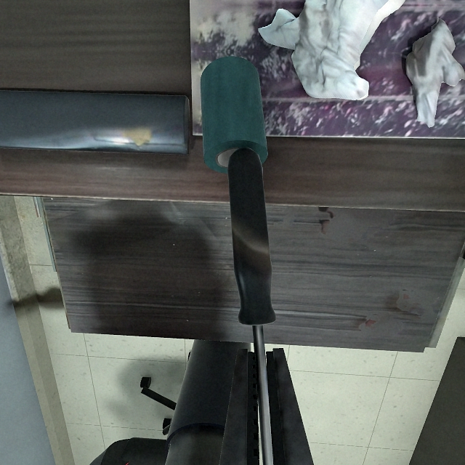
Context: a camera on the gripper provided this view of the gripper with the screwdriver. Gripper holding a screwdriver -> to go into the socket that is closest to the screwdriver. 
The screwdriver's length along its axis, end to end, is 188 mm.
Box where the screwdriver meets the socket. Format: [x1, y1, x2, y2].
[130, 90, 320, 280]
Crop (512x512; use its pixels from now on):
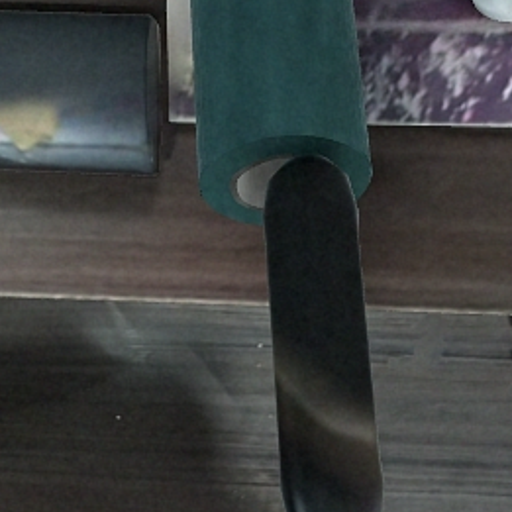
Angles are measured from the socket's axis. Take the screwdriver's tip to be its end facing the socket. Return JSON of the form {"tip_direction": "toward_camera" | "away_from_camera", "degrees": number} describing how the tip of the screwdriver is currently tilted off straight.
{"tip_direction": "toward_camera", "degrees": 2}
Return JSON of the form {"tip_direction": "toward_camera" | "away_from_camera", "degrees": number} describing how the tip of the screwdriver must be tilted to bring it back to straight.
{"tip_direction": "away_from_camera", "degrees": 2}
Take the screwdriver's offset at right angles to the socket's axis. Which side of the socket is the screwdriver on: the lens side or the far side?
the lens side
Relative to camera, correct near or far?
Far
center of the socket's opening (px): [285, 185]
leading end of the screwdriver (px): [305, 162]
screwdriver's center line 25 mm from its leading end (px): [315, 281]
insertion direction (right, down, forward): [-0.07, -0.97, 0.23]
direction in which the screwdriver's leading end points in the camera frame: [-0.07, -0.98, 0.19]
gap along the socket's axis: 0.1 mm
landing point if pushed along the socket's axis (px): [305, 161]
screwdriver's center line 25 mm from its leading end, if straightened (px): [315, 279]
